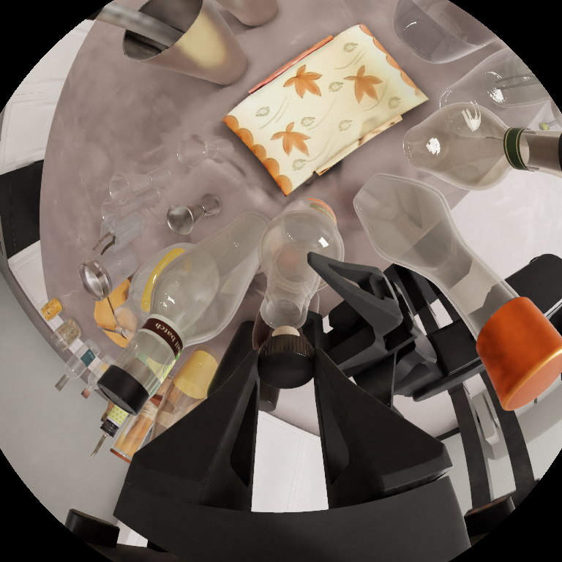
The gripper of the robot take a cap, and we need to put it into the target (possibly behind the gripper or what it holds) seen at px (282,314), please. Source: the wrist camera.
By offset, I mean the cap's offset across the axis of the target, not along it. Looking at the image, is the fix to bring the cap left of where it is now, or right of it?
The fix is to bring it left.
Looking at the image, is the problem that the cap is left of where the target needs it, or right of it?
It's right of it.
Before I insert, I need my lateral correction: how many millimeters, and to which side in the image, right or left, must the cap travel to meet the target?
5 mm, left
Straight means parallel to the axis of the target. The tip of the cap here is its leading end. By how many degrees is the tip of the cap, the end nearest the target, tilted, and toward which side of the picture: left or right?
10° to the left
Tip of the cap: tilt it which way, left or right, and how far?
10° to the right
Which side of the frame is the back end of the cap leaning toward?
Right
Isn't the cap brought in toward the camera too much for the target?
Yes
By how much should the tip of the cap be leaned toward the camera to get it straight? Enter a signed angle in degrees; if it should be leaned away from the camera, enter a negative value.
6°
